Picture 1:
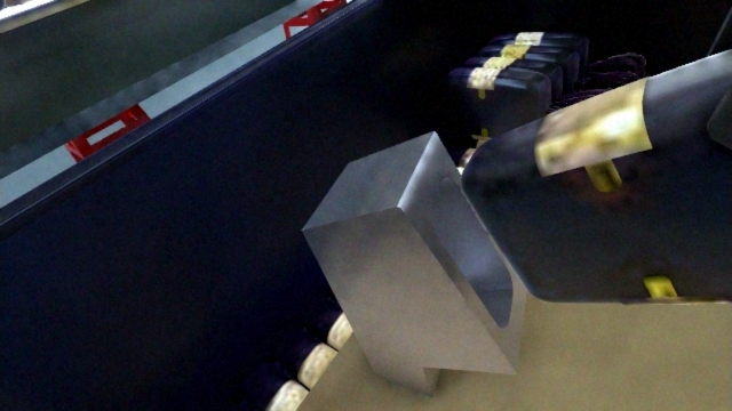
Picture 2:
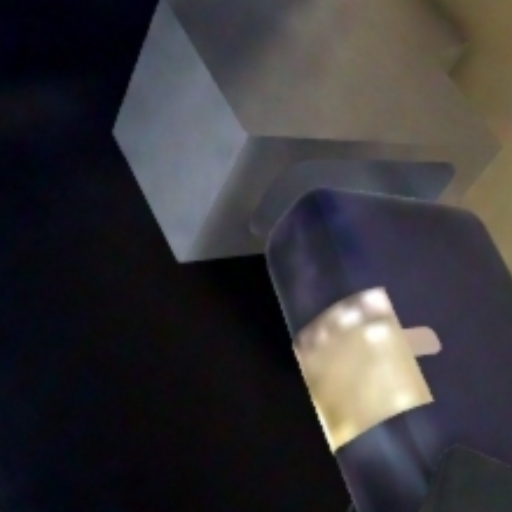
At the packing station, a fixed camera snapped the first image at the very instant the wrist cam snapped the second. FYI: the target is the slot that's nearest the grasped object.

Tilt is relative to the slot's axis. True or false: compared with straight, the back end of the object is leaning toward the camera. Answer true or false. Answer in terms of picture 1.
true
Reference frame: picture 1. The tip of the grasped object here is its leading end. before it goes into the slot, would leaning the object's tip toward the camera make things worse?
no
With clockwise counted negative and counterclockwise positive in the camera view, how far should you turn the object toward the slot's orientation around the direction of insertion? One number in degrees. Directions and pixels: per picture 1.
+5°
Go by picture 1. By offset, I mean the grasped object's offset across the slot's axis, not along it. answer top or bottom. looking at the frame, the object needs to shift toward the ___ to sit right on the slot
bottom
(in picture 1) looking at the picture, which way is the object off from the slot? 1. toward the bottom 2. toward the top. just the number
2
